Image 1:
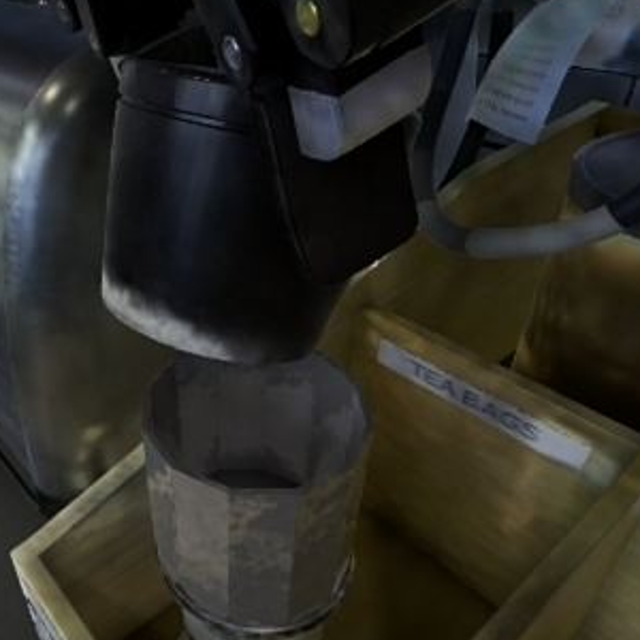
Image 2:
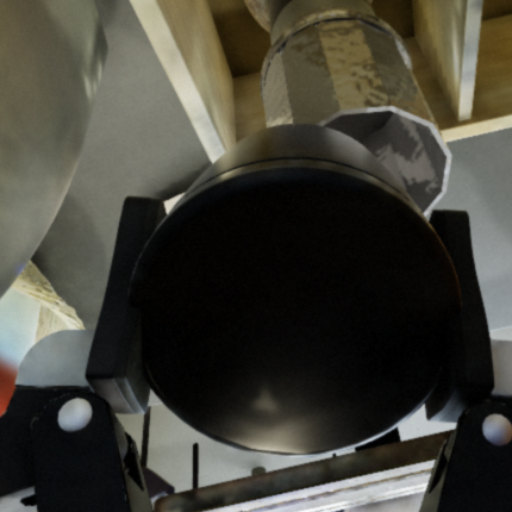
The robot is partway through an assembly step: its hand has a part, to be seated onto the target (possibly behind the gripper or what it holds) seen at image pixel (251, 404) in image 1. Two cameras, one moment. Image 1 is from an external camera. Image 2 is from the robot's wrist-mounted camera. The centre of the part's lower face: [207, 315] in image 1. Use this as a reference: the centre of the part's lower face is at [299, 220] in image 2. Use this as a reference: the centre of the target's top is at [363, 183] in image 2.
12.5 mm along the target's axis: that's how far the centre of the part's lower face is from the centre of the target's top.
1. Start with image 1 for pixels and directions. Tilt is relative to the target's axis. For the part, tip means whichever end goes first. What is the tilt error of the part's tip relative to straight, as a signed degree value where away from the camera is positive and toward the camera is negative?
-16°
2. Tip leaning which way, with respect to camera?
Toward the camera.
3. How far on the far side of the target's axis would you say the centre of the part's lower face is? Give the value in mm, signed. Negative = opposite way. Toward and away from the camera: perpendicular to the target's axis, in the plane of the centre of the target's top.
16.3
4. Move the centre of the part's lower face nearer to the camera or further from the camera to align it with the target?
nearer
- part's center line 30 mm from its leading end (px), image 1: [242, 188]
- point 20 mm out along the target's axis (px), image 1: [252, 333]
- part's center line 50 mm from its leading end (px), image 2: [299, 324]
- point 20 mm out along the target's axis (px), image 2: [377, 234]
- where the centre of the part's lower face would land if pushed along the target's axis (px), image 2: [294, 187]
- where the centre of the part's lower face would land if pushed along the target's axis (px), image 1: [208, 356]
